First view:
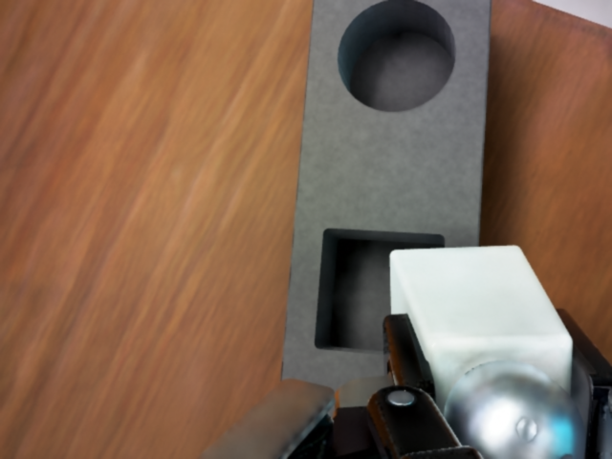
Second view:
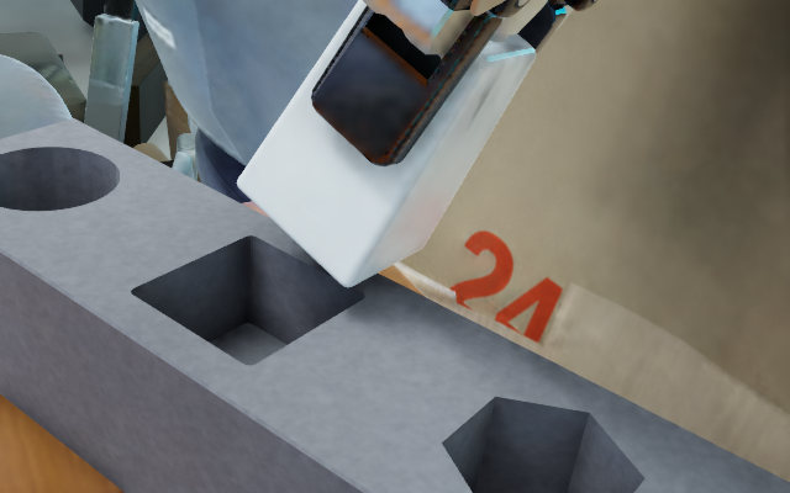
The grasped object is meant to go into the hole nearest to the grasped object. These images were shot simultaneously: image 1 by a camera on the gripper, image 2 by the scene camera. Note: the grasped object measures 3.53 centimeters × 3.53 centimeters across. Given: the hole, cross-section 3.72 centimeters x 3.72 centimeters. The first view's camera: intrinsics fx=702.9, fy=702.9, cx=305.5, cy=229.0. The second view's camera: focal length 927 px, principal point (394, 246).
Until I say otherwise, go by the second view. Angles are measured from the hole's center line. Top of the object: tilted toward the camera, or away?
Toward
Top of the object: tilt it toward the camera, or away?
Away
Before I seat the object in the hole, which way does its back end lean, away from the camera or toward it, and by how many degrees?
Toward the camera, by 6 degrees.
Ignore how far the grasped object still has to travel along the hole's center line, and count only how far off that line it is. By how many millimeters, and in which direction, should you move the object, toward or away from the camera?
14.9 mm toward the camera
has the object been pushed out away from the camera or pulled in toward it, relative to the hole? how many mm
pushed out away from the camera, 14.9 mm
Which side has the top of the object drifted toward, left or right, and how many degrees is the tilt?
Right, 23°
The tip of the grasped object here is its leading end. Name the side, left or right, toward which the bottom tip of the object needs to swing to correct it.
right
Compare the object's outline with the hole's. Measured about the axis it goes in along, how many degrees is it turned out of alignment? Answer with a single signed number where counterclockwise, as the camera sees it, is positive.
+5 degrees
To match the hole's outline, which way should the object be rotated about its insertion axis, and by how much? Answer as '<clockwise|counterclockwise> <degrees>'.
clockwise 5
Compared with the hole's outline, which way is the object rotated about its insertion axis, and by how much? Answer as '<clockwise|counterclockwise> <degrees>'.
counterclockwise 5
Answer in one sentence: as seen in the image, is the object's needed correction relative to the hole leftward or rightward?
Its needed correction is leftward.
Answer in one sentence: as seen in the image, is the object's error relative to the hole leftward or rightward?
Its error is rightward.
